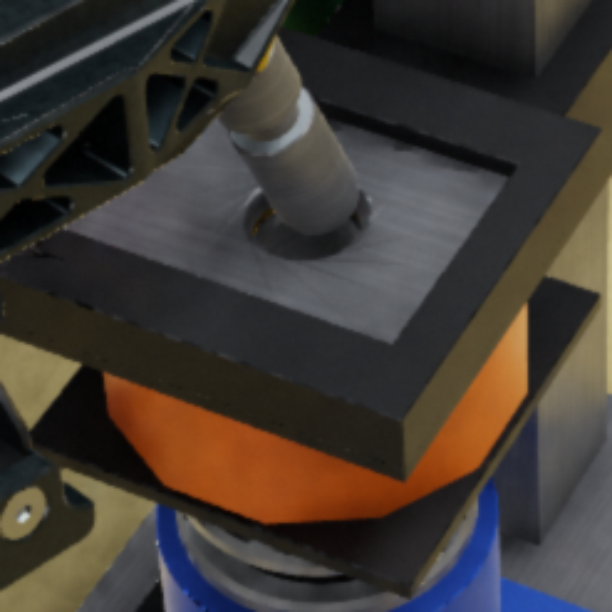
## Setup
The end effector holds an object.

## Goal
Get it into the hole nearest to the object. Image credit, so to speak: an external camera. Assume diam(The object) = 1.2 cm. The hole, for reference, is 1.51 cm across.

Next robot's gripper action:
Swing the object's back end 17.5° to the right and 8.8° away from the viewer, pivoting on its lower end. Shift the object 2.4 mm to the left. Then push it straight in.
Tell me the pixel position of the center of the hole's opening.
(305, 215)
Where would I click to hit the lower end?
(323, 204)
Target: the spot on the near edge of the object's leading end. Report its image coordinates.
(327, 236)
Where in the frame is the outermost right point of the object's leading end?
(361, 194)
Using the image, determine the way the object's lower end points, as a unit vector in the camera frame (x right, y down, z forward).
[0.33, 0.59, 0.73]
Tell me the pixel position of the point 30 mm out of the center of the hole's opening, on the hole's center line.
(294, 48)
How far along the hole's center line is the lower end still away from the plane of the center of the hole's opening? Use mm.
2.3 mm
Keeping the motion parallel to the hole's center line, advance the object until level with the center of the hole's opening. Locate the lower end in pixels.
(323, 216)
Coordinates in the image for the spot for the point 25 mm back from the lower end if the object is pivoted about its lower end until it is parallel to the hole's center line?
(314, 65)
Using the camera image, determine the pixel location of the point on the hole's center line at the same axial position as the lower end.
(305, 203)
